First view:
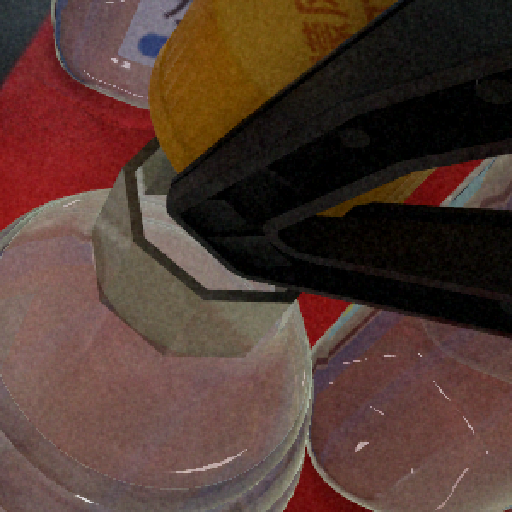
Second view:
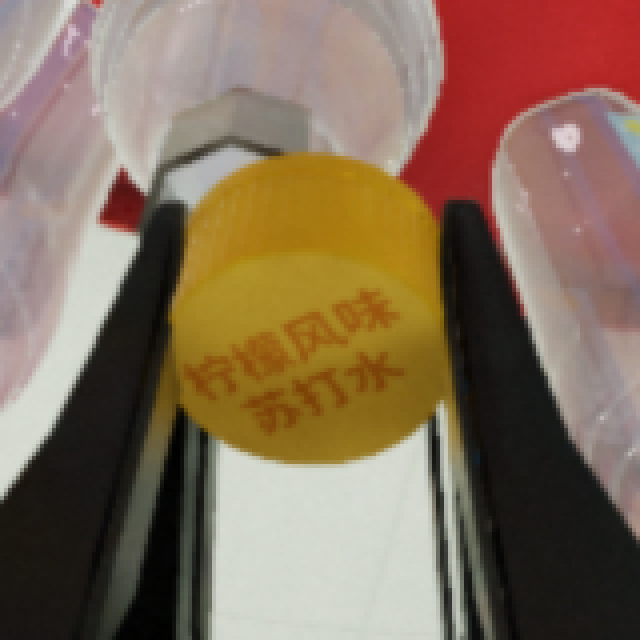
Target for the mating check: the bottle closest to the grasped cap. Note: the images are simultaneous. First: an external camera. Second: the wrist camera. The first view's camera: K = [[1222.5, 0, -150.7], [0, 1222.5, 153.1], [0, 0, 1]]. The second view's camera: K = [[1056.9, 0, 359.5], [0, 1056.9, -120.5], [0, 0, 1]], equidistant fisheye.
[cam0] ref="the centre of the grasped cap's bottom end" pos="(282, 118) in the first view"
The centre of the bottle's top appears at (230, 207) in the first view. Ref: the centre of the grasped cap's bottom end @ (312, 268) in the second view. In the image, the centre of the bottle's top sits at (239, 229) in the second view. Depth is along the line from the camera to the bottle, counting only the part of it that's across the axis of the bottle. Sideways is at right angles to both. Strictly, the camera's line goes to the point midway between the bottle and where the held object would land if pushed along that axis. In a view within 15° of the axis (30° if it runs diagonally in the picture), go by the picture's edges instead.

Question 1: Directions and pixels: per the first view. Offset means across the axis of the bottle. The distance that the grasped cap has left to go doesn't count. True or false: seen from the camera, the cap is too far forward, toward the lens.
False
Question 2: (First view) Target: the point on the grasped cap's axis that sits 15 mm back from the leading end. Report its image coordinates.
(342, 43)
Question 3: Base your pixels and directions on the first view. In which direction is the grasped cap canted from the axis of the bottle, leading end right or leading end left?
Left
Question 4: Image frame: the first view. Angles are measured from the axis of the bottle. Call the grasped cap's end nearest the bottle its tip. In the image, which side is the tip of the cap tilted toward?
Left
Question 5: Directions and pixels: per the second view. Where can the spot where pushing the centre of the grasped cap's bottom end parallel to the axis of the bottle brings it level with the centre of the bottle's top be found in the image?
(313, 237)
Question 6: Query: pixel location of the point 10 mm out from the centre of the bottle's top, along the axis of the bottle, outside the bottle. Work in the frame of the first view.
(260, 162)
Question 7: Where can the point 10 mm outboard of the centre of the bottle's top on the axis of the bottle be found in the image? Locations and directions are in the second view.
(232, 271)
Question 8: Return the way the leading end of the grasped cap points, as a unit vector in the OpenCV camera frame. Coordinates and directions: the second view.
[-0.01, -0.23, 0.97]
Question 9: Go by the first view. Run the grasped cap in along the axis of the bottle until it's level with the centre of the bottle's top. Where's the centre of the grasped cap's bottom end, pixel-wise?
(259, 152)
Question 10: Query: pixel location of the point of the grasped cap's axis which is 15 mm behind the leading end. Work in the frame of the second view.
(308, 347)
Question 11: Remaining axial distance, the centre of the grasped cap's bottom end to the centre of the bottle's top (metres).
0.0074 m
